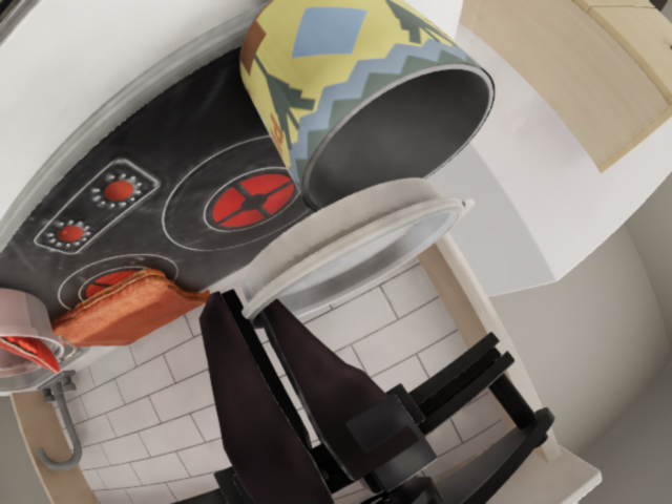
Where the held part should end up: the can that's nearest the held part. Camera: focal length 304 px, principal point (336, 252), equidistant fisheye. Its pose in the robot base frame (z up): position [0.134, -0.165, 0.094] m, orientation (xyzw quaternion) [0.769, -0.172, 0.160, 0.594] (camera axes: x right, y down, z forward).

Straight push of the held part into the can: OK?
Not yet. Shift the held part 28.5 mm right. Then guide it straight in.

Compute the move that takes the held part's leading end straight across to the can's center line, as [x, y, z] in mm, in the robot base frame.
[27.6, 7.2, 0.0]

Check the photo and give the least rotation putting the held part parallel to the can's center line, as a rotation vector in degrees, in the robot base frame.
[0, 0, 0]

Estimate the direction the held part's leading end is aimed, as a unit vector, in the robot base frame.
[-0.01, 0.01, -1.00]

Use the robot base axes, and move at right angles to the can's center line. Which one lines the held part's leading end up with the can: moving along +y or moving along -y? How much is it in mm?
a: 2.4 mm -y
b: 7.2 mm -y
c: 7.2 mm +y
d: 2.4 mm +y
c

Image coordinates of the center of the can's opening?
(406, 151)

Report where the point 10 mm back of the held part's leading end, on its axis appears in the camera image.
(358, 276)

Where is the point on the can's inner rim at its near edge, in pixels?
(392, 88)

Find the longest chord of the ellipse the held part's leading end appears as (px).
218 px

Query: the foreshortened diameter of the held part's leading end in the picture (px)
61 px

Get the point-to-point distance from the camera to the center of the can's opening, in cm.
8.7 cm

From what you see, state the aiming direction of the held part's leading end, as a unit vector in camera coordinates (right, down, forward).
[-0.46, -0.86, 0.24]

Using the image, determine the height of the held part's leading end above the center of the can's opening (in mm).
13.3 mm

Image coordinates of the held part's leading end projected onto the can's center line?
(432, 189)

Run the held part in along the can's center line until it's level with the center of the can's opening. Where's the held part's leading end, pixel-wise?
(320, 203)
